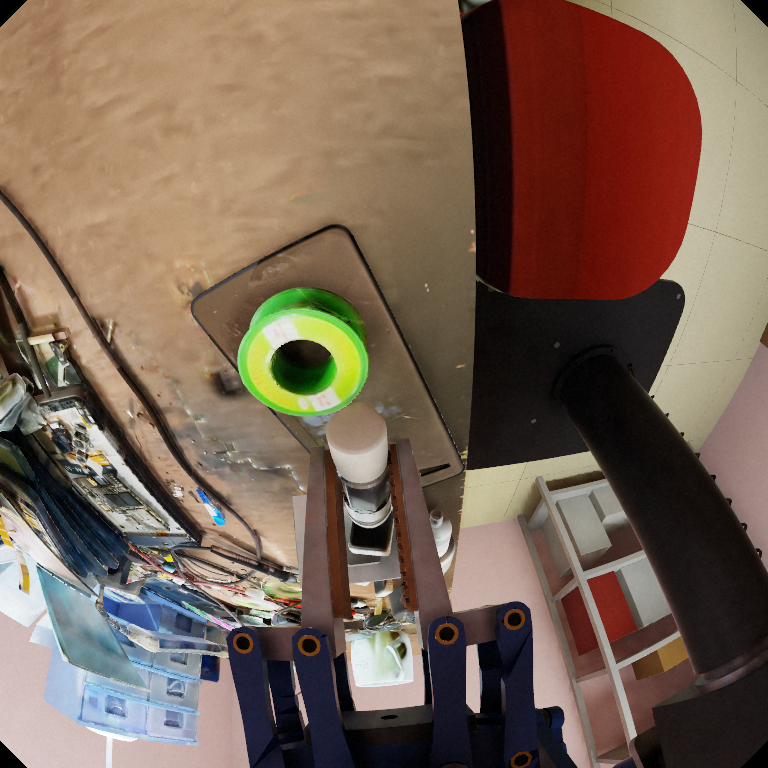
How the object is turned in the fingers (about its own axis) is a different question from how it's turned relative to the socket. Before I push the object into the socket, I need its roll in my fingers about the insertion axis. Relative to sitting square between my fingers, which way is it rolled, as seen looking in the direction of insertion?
Clockwise
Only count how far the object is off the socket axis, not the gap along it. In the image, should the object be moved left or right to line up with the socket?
Left
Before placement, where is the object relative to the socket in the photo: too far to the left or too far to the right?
It's too far to the right.
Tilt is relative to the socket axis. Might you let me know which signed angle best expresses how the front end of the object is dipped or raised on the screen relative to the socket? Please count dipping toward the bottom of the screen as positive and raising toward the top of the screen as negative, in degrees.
+17°
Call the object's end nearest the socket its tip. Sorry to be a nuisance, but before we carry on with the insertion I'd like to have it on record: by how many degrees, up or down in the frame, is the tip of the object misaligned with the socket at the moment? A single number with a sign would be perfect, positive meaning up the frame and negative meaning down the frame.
-17°
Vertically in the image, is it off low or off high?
High
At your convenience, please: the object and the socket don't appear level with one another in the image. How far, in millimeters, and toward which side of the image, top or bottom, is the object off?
Toward the top, 2.4 mm
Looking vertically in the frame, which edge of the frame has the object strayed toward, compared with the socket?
The top edge
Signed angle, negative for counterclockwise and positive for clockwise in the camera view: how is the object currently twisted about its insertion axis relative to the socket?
14°
